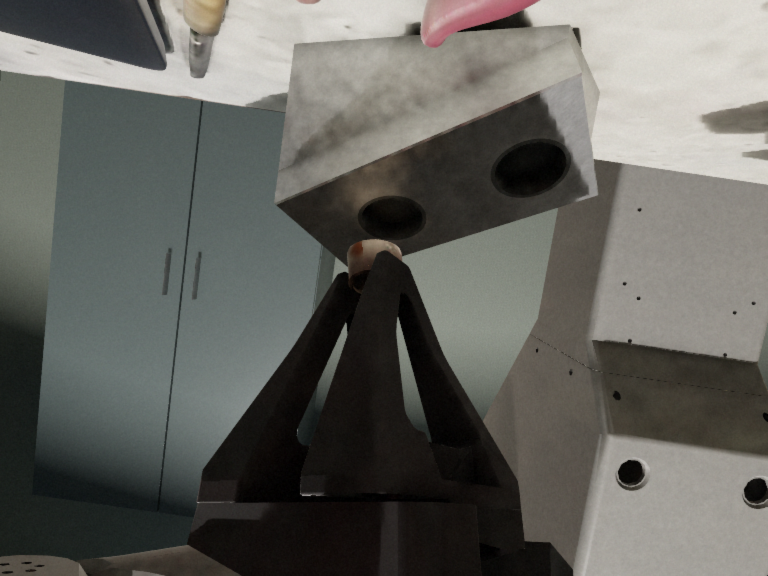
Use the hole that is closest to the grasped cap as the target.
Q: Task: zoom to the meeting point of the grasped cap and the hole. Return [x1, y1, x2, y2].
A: [270, 140, 470, 340]
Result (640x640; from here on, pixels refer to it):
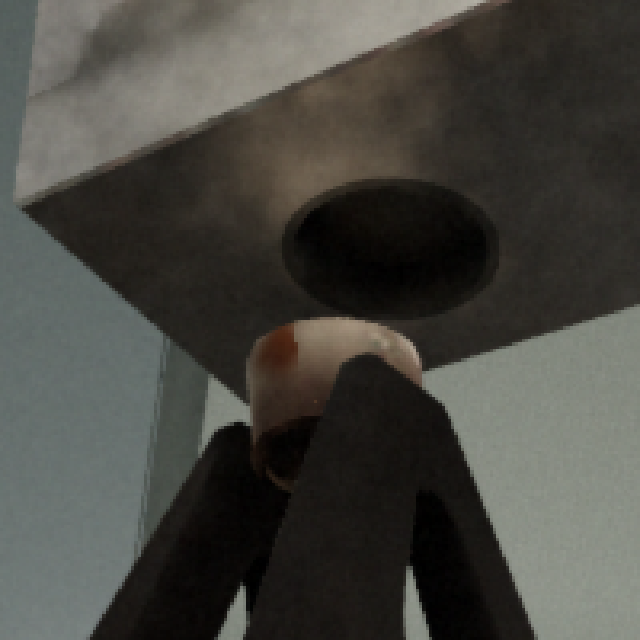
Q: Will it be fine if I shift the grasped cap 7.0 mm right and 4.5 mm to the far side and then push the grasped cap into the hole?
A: Not yet. Swing the grasped cap's rear end 4° to the near side, pivoting on its leading end. Then make that move, and guide it straight in.
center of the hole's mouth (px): (391, 254)
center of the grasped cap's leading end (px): (334, 362)
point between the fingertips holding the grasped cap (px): (328, 411)
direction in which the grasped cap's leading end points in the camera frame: [-0.04, -0.90, 0.43]
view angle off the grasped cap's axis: 60°
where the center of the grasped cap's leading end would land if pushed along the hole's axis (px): (332, 232)
